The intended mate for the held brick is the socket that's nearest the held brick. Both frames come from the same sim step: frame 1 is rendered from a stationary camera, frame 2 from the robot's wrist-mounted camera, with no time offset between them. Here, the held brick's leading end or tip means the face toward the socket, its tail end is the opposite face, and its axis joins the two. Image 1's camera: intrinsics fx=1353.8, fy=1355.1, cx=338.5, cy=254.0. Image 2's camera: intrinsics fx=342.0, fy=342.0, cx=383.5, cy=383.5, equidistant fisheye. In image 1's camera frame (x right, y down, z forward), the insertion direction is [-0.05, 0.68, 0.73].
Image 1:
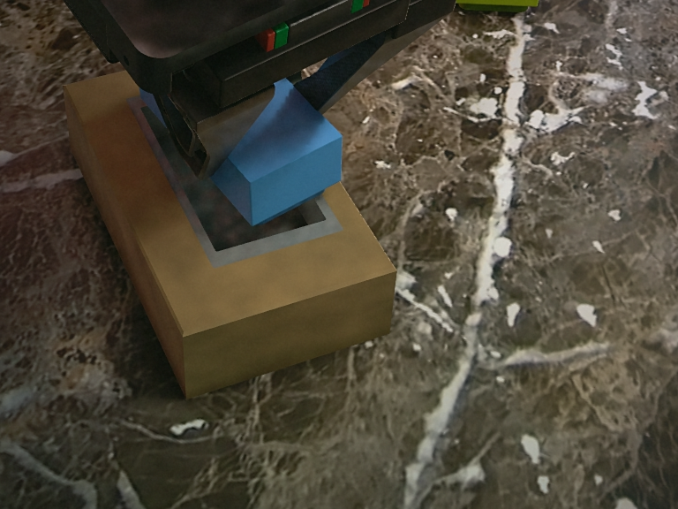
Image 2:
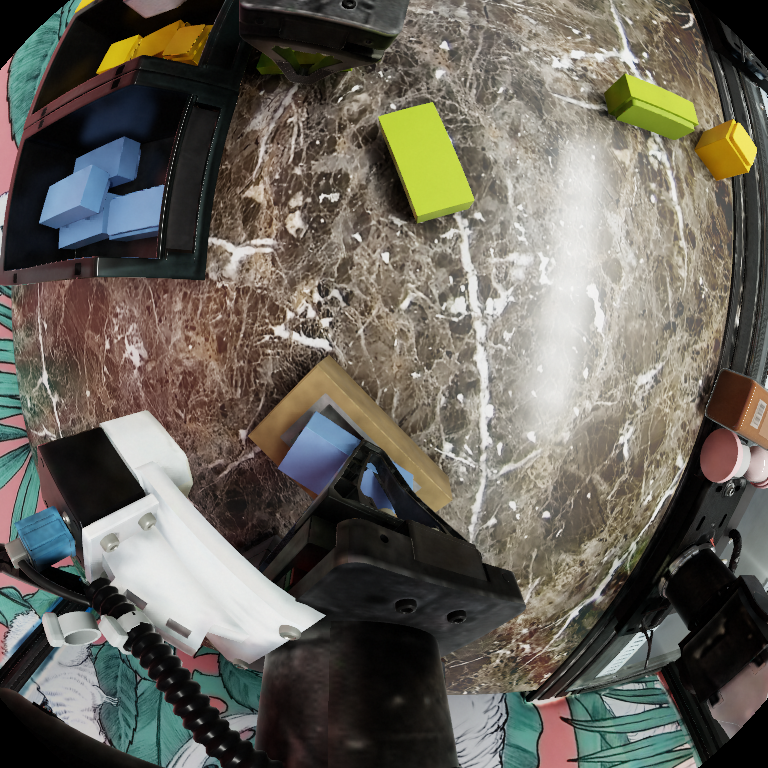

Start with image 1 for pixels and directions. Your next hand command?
Tilt the held brick's tail end 2 degrees right and 4 degrees away from the camera, pivoting on its leading end. Twist it 11 degrees clockwise, as seen from its tail end. Move the held brick 3 mm left and 3 mm toward the camera. Then slide it straight in.
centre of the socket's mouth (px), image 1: [230, 161]
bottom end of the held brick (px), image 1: [239, 149]
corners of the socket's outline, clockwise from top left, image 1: [140, 107], [242, 82], [326, 219], [215, 252]
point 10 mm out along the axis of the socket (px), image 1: [229, 137]
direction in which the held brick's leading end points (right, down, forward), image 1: [-0.02, 0.63, 0.78]
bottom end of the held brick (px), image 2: [351, 458]
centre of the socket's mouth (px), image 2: [350, 463]
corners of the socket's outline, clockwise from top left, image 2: [289, 441], [329, 403], [411, 484], [369, 515]
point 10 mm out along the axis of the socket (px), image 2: [347, 472]
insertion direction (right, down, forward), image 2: [0.07, -0.26, 0.96]
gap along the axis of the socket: 2 mm
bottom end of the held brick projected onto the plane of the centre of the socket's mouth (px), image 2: [352, 457]
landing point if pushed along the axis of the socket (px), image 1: [239, 153]
